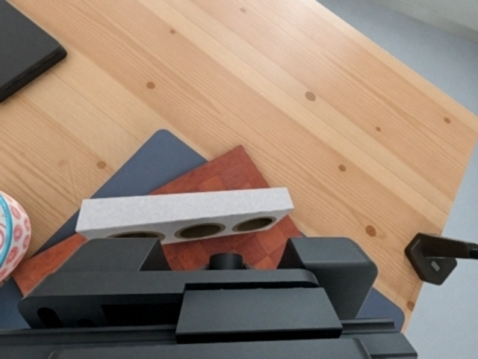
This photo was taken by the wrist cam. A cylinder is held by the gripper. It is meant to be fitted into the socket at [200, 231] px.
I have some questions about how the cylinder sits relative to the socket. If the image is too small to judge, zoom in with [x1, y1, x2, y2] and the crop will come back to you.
[160, 200, 280, 320]
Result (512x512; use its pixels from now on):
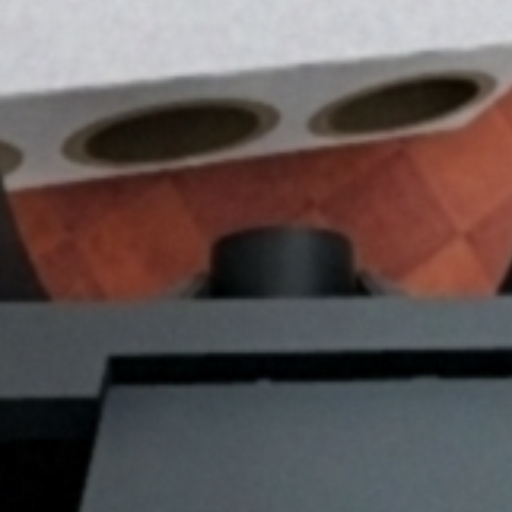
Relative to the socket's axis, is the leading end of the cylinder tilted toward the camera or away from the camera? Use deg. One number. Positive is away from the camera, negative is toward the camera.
+8
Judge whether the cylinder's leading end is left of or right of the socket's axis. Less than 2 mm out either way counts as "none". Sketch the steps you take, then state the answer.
Leading end at [283, 247], socket at [174, 136]
Gap along the axis ≈ 23.2 mm
Pushed straight in, it lands at [265, 131]
Its miss has a component of 91.0 px right
Scale that way ≈ 4.95 px/mm
Offset = 91.0 / 4.95 = 18.4 mm
Answer: right
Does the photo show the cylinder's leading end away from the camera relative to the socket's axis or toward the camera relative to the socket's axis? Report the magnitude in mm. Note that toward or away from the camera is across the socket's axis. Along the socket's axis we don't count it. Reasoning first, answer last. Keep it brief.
Leading end at [283, 247], socket at [174, 136]
Gap along the axis ≈ 23.2 mm
Pushed straight in, it lands at [265, 131]
Its miss has a component of 11.3 px away from the camera
Scale that way ≈ 1.34 px/mm
Offset = 11.3 / 1.34 = 8.4 mm
Answer: 8.4 mm away
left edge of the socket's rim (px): [84, 151]
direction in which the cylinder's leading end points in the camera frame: [-0.03, -0.78, 0.63]
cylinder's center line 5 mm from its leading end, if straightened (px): [287, 274]
